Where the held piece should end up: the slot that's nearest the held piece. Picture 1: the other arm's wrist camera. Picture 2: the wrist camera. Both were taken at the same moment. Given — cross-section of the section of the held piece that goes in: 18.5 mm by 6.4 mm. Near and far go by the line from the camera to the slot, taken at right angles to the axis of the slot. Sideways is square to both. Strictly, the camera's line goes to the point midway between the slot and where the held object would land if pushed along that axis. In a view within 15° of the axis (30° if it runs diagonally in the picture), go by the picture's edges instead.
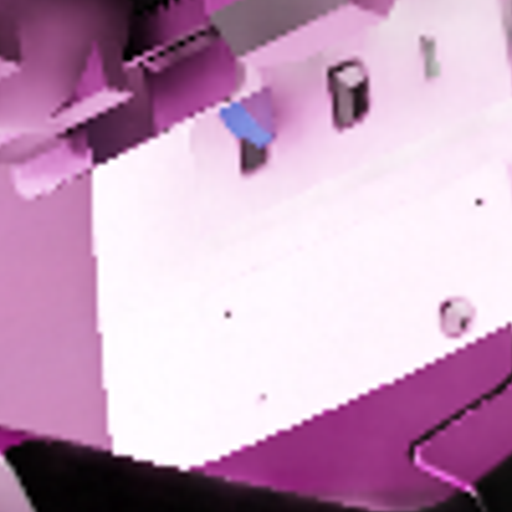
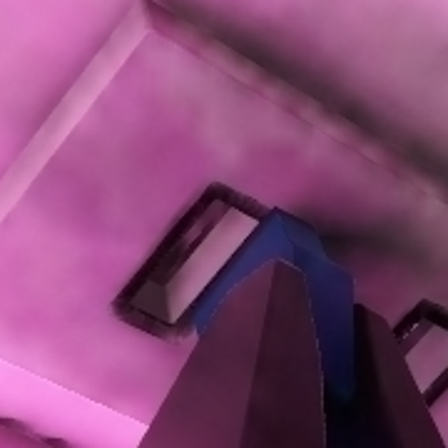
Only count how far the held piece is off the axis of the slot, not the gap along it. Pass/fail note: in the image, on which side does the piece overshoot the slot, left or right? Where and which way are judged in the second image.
Right
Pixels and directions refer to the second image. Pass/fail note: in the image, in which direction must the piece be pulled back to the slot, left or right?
Left
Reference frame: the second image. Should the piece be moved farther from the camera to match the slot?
No
